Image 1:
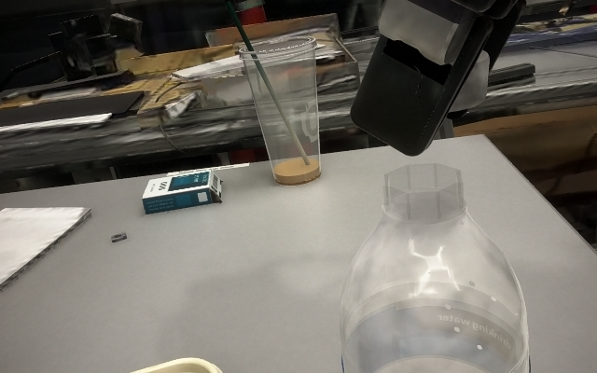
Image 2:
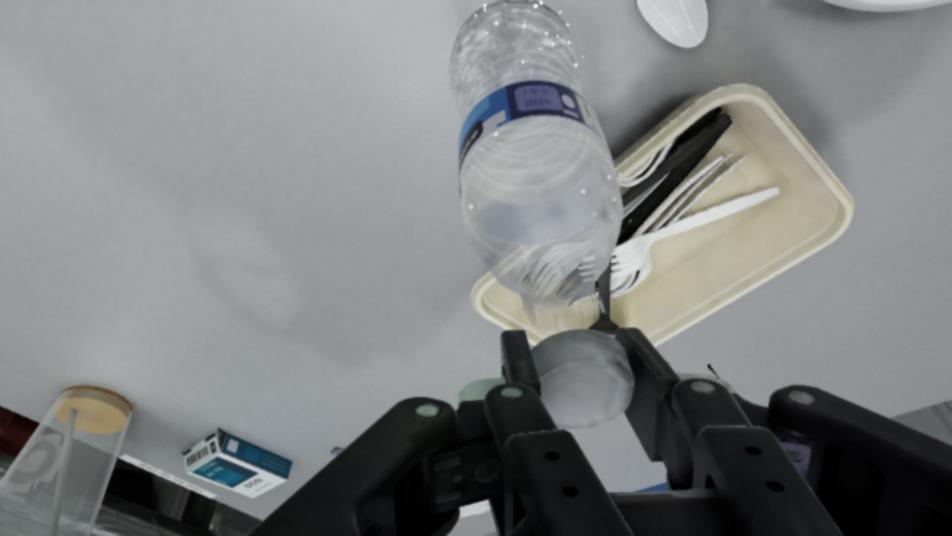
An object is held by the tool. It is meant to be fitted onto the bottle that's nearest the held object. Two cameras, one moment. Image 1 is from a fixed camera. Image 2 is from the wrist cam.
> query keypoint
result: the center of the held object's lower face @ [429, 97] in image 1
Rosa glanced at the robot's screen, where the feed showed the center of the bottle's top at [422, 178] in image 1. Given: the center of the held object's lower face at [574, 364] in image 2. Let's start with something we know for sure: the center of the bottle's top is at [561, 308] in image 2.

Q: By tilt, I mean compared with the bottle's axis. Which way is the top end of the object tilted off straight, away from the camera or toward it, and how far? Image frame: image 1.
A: Toward the camera, 2 degrees
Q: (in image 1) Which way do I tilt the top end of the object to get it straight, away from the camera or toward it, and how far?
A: Away from the camera, 2 degrees
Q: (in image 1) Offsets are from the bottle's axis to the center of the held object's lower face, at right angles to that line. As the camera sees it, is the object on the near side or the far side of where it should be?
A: the near side
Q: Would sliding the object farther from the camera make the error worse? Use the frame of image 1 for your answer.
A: No
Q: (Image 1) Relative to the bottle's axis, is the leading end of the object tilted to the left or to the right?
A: left
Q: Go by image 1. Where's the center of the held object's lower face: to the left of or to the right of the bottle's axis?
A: right
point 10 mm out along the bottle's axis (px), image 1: [420, 146]
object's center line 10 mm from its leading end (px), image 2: [580, 392]
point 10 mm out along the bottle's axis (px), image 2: [566, 332]
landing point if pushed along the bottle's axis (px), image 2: [561, 301]
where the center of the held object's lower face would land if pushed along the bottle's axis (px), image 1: [433, 178]
